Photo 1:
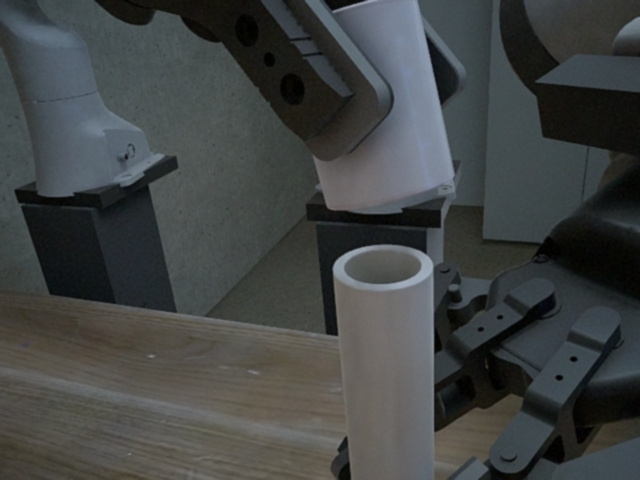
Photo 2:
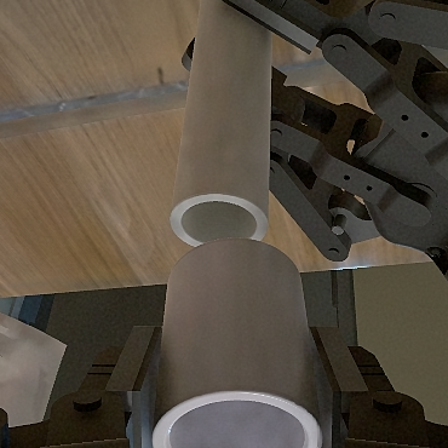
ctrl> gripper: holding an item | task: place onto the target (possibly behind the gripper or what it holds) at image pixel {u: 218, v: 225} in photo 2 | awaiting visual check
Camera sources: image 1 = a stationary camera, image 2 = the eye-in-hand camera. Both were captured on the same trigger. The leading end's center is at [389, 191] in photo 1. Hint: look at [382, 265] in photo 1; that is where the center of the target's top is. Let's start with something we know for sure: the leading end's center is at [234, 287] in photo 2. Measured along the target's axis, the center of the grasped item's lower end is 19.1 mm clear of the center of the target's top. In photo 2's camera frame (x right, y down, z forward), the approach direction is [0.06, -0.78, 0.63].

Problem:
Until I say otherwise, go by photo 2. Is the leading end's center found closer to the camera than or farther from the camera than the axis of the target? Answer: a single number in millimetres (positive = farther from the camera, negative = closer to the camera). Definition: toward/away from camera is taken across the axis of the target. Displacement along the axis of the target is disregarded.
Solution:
-0.3
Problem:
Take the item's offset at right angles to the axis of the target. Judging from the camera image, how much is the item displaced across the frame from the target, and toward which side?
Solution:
5.3 mm toward the right
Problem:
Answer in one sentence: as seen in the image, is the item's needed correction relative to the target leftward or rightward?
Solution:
Its needed correction is leftward.
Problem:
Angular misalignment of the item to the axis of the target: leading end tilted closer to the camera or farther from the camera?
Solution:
Farther
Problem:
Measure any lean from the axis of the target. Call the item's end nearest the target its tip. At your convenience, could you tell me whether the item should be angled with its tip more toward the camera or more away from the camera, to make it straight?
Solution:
Toward
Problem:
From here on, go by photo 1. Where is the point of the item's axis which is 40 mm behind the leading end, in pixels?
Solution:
[352, 35]
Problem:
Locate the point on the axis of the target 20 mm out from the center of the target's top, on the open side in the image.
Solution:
[379, 194]
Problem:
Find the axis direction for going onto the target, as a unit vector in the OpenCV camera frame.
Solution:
[0.08, 0.91, 0.41]
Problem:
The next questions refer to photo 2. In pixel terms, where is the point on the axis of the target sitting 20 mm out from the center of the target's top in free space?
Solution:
[213, 290]
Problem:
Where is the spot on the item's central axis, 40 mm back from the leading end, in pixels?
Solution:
[236, 428]
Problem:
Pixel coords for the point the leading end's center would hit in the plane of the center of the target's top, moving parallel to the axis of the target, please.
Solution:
[238, 226]
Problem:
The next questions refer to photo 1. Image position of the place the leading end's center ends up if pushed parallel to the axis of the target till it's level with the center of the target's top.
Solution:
[391, 257]
